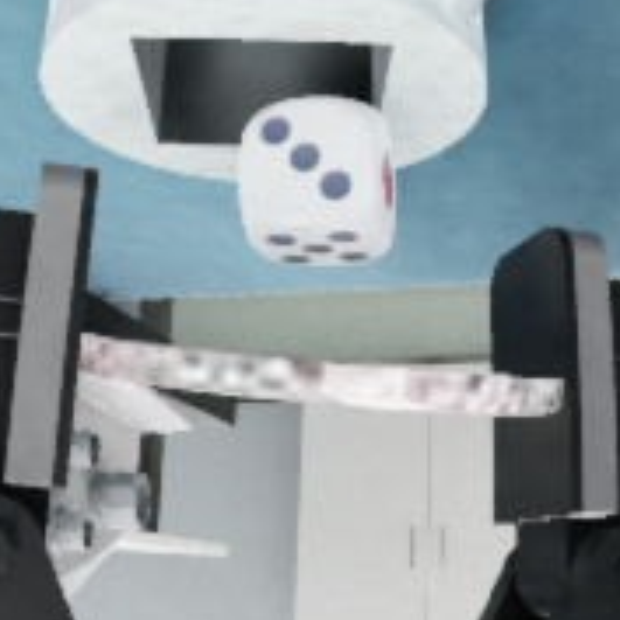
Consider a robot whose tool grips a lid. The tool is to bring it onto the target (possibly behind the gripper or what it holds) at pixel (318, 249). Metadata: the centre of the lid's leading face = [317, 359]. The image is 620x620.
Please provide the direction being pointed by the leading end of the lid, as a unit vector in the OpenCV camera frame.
[0.10, -0.99, 0.12]

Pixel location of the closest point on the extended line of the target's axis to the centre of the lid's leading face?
[315, 358]

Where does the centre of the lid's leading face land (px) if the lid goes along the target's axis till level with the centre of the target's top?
[320, 250]

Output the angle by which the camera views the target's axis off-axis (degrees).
71°

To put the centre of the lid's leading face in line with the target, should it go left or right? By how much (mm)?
Left, 0.3 mm

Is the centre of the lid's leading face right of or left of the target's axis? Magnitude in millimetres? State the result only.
Right, 0.3 mm

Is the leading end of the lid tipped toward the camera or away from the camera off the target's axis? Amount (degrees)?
Toward, 13°

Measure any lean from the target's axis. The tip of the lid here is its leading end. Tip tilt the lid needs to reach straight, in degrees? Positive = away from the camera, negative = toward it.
+13°

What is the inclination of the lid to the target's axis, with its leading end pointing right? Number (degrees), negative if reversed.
+4

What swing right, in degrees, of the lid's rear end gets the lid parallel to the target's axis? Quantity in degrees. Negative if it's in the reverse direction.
+4
